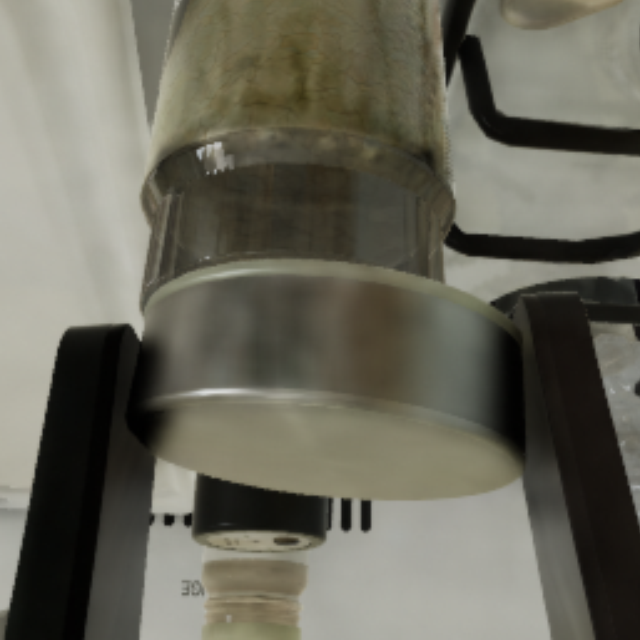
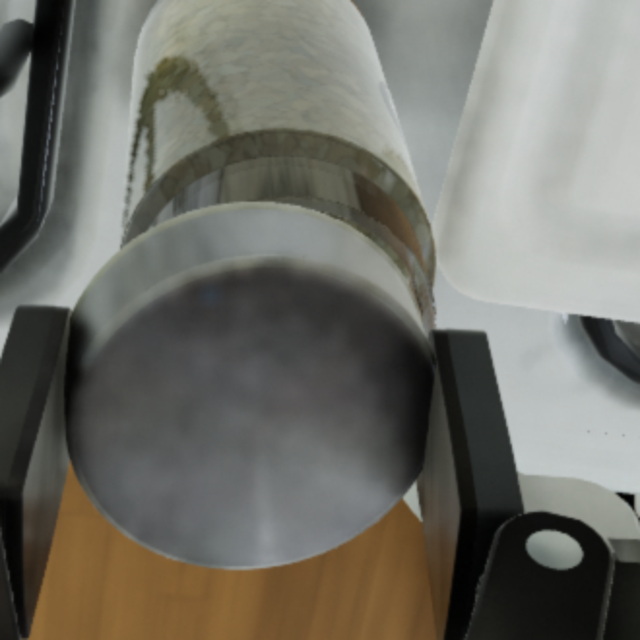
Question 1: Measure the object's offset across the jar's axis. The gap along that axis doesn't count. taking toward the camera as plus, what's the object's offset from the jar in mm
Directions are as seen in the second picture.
-1.9 mm

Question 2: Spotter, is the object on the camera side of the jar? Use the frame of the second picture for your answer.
No

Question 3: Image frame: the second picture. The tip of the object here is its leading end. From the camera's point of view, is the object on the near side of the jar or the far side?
The far side.

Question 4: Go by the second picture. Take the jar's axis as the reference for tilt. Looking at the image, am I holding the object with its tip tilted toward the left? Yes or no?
Yes

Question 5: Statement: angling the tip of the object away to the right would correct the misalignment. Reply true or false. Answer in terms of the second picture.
true

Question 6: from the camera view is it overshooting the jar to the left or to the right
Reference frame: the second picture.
to the left

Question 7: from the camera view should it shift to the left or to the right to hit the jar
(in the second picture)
to the right
